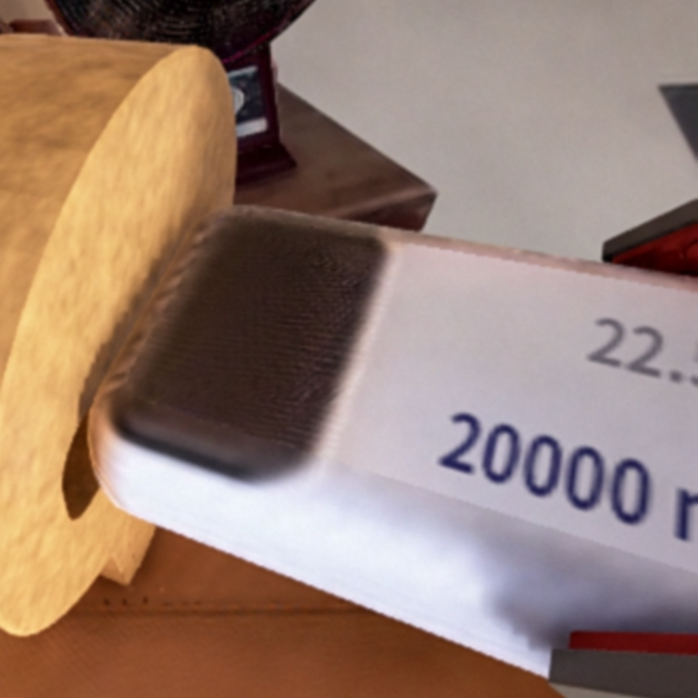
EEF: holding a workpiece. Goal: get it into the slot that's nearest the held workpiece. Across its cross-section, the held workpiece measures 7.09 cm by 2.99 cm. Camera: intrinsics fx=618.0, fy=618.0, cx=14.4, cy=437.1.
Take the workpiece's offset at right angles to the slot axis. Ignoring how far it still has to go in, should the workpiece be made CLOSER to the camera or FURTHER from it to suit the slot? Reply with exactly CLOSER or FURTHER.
FURTHER
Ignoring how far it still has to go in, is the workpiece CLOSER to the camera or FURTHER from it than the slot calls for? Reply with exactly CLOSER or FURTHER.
CLOSER
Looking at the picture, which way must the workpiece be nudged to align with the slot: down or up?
Down
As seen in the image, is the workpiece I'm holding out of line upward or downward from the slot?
upward
